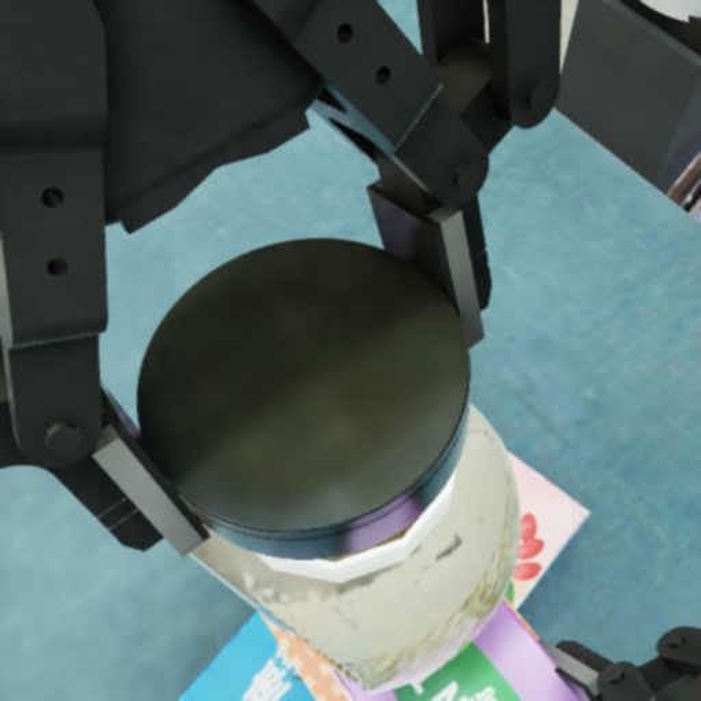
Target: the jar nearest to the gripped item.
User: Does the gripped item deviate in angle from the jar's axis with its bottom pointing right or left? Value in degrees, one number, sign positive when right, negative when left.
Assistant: 3
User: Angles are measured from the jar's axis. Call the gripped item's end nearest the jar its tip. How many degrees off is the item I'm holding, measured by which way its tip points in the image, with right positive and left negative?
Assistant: 3°
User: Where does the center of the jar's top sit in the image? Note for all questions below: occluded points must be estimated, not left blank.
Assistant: (327, 432)
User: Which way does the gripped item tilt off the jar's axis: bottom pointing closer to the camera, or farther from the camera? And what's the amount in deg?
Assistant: closer, 3 degrees
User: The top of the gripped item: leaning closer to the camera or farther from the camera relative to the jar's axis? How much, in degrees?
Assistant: farther, 3 degrees
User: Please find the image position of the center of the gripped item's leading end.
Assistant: (314, 406)
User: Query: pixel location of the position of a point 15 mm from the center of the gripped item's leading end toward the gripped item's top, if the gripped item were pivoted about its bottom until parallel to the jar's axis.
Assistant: (306, 374)
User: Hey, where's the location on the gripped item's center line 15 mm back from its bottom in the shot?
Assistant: (301, 371)
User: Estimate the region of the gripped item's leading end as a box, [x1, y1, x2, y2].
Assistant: [165, 284, 468, 560]
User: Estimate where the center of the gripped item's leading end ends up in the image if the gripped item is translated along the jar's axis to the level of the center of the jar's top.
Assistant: (317, 421)
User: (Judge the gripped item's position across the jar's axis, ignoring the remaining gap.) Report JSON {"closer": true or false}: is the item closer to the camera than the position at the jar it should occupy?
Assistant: {"closer": false}
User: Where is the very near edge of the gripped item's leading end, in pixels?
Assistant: (347, 555)
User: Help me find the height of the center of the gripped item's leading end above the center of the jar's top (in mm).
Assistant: 7.6 mm
